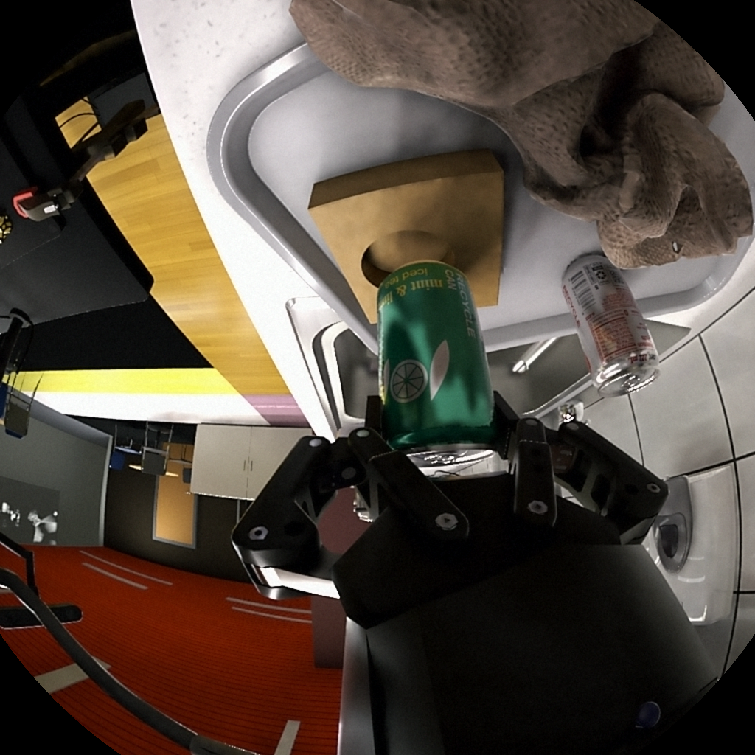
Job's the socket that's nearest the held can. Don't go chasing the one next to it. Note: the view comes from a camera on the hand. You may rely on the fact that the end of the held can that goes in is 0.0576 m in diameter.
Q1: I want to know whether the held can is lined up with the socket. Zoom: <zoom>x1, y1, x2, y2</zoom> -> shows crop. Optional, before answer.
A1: <zoom>140, 140, 530, 530</zoom>
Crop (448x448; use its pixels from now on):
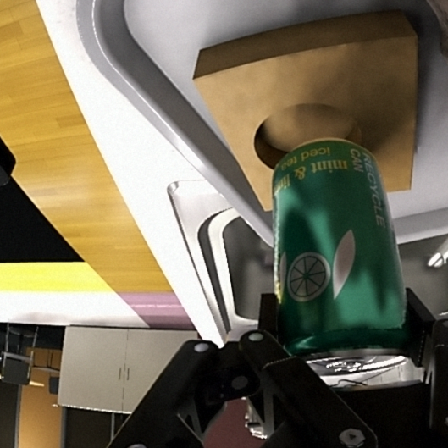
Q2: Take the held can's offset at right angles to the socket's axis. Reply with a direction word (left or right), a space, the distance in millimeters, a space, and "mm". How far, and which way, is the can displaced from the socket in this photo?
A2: right 8 mm
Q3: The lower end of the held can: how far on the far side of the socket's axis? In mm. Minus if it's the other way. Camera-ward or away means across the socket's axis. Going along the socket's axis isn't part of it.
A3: 4
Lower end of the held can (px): (324,166)
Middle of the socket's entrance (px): (307,143)
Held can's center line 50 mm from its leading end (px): (335,249)
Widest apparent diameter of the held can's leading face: 87 px
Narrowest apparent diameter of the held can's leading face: 56 px
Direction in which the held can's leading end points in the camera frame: [-0.03, -0.92, 0.40]
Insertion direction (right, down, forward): [-0.02, -0.92, 0.40]
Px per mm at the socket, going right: 1.8
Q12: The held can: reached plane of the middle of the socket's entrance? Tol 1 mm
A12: No
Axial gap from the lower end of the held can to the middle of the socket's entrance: 14 mm
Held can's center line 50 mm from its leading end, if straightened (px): (334,249)
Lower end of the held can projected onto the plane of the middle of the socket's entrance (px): (322,147)
